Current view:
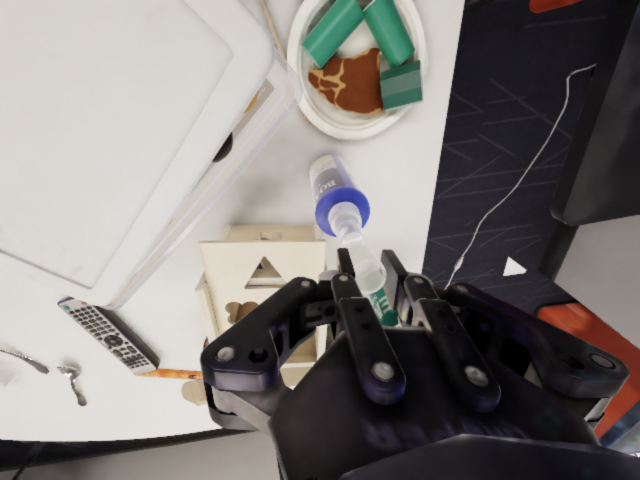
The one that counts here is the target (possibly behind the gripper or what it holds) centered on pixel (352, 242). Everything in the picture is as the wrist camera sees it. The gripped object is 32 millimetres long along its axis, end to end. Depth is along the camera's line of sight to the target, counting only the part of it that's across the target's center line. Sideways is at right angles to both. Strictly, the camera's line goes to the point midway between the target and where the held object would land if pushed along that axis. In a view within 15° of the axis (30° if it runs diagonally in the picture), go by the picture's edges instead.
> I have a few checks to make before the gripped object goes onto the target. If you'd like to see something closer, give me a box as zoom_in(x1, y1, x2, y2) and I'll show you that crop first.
zoom_in(300, 200, 430, 330)
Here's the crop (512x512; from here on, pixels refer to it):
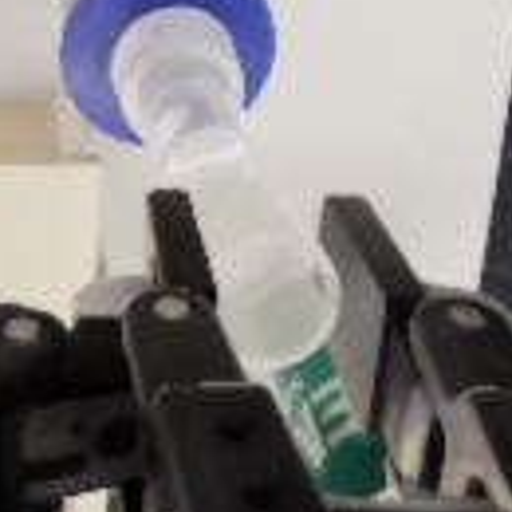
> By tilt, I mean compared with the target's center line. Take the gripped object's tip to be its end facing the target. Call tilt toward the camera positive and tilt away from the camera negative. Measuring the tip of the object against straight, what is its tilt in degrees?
-18°
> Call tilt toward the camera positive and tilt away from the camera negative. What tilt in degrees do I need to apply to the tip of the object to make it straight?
+18°
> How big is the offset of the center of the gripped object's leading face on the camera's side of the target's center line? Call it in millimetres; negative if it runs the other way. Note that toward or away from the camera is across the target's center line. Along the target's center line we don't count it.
-8.3
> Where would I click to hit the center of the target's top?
(208, 167)
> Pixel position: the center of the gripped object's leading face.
(233, 239)
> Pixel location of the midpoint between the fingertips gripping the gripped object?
(250, 242)
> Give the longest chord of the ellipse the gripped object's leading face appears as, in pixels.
132
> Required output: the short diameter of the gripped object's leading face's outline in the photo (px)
124
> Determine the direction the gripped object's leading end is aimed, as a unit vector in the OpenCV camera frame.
[-0.02, -0.22, 0.97]
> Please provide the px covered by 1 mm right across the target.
5.3
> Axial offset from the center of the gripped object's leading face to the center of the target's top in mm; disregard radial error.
12.5 mm
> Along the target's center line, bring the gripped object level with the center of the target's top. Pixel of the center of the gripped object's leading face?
(219, 201)
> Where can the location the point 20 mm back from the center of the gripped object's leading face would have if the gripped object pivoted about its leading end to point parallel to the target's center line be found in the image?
(258, 309)
